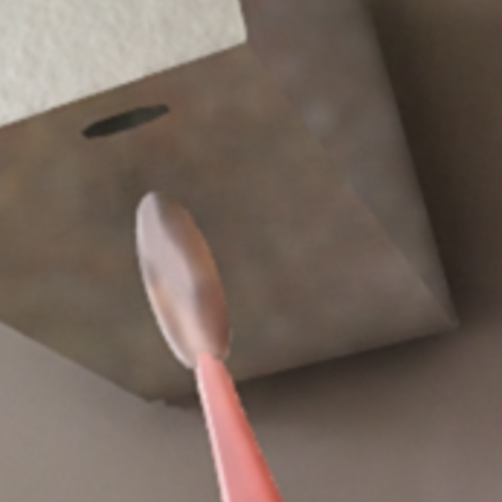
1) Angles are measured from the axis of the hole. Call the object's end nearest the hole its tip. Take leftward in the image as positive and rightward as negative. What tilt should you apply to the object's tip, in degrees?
-7°

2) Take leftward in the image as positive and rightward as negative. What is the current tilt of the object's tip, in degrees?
7°

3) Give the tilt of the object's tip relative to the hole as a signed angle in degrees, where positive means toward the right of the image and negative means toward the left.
-7°

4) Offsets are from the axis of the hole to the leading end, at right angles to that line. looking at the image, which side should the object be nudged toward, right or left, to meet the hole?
left

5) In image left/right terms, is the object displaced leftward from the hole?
No

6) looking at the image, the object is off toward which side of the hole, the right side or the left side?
the right side

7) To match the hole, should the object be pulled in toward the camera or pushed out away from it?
Pulled in

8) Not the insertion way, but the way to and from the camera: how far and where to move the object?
12 mm closer to the camera
